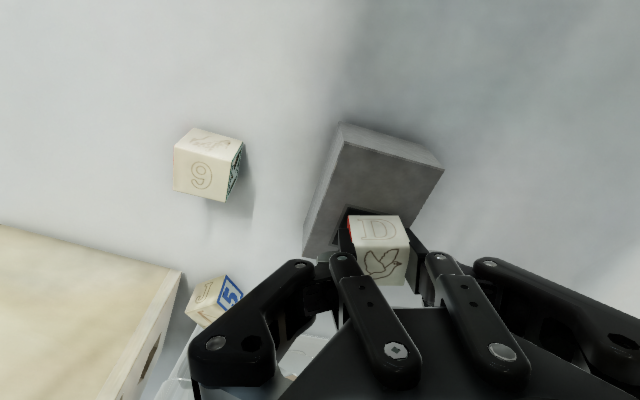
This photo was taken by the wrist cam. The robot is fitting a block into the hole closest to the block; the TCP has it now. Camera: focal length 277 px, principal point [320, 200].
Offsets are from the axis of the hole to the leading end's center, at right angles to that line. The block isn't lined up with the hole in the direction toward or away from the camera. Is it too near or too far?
Too far

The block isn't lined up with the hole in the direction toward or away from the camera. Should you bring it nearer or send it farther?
Nearer

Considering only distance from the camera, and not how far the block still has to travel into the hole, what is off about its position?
It is too far from the camera

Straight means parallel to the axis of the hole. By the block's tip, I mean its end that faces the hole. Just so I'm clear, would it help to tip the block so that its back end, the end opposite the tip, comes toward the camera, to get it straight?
No

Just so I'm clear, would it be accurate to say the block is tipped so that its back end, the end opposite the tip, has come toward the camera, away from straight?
Yes

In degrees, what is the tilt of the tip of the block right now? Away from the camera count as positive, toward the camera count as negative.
+4°

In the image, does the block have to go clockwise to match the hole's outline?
Yes.

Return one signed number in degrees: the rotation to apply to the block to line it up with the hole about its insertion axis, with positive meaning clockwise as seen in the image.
17

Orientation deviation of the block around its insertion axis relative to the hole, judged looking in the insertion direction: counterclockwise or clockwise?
counterclockwise

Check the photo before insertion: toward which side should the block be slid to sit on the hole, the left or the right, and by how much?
The left, 4.5 mm
